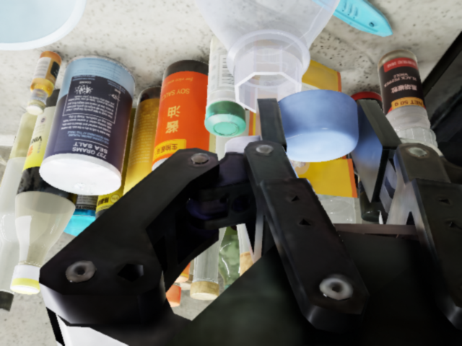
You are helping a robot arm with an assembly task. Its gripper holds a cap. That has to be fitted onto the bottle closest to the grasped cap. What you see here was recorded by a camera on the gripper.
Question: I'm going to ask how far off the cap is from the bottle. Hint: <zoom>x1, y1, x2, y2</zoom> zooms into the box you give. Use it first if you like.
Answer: <zoom>180, 30, 410, 260</zoom>
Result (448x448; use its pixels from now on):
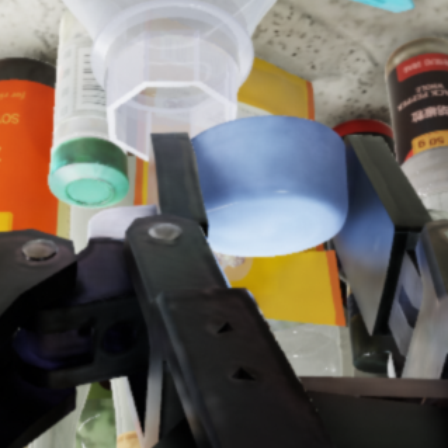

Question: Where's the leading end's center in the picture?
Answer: [260, 157]

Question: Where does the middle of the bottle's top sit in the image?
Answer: [171, 123]

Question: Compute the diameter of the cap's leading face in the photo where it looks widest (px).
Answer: 167 px

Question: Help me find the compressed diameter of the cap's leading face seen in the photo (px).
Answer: 79 px

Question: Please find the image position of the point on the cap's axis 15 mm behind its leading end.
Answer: [264, 227]

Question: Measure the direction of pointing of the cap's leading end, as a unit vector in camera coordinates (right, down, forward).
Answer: [0.01, -0.93, 0.36]

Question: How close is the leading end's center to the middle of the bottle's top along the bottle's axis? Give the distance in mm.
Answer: 5.5 mm

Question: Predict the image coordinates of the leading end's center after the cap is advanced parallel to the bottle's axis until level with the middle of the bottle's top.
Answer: [258, 134]

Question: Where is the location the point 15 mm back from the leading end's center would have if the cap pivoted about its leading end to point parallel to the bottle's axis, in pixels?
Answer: [264, 223]

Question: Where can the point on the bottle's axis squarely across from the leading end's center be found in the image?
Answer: [171, 146]

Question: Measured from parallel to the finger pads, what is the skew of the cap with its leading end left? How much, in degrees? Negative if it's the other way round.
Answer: 0

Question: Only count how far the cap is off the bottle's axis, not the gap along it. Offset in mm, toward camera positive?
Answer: -5.2 mm

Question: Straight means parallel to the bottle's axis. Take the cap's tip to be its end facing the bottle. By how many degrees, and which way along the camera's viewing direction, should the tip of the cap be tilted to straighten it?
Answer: 7° away from the camera

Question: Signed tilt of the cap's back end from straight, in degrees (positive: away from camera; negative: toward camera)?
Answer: +7°
